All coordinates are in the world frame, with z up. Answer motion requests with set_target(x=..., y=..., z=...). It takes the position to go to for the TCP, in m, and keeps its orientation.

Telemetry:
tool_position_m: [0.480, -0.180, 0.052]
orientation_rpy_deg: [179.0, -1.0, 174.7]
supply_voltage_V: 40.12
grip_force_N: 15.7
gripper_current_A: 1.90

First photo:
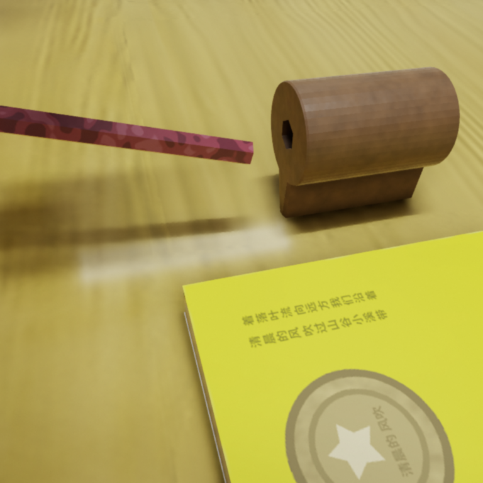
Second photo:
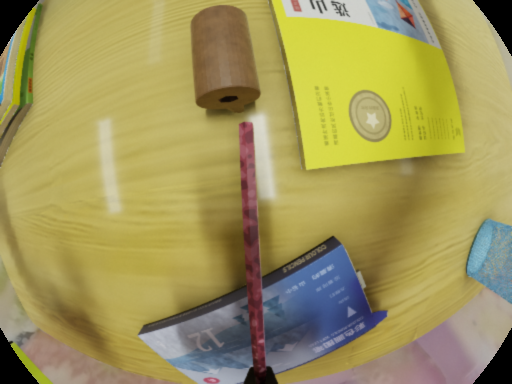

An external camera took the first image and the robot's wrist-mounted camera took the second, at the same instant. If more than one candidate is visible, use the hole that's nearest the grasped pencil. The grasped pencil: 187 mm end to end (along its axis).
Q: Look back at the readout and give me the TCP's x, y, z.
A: [0.480, -0.180, 0.052]

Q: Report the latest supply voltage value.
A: 40.12 V

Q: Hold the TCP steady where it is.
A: set_target(x=0.480, y=-0.180, z=0.052)
